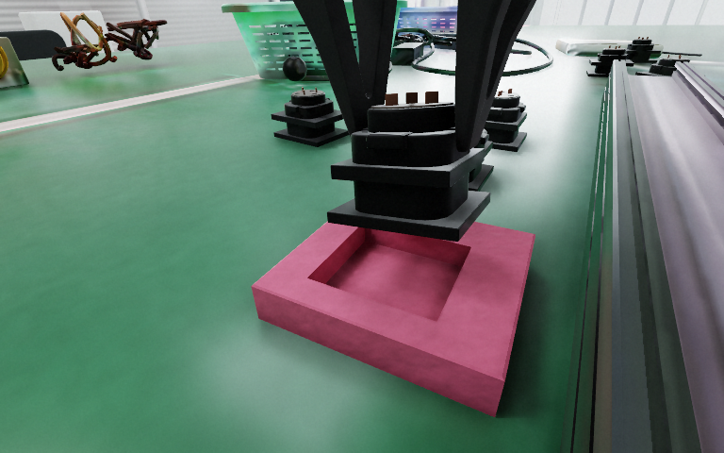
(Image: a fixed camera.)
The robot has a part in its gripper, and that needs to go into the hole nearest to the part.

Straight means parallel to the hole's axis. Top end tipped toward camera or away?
away

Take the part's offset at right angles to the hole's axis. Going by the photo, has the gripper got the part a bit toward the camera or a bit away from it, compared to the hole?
A bit away from the camera, 6.0 mm.

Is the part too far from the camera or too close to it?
Too far from the camera, by 6.0 mm.

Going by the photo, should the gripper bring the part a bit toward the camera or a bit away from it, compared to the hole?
A bit toward the camera, 6.0 mm.

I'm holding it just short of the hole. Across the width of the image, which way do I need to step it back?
To the left.

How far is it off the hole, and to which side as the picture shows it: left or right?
6.0 mm to the right

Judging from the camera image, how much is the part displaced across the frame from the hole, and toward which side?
6.0 mm toward the right

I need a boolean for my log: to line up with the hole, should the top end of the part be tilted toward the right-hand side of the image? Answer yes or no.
yes

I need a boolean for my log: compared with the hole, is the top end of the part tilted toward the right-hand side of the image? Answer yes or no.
no

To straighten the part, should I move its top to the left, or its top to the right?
Top to the right
